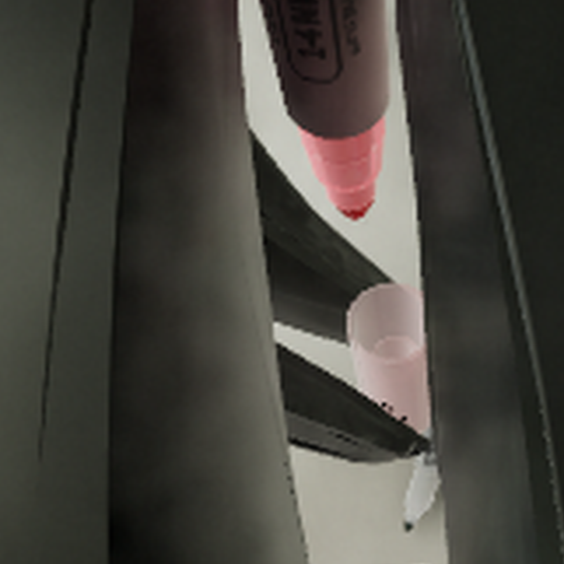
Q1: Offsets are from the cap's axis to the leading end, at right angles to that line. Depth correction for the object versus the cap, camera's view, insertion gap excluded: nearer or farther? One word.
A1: nearer
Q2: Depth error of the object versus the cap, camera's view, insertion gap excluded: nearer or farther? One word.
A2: farther
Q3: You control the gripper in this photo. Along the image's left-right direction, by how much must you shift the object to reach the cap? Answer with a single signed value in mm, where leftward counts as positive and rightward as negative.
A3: -2.9 mm
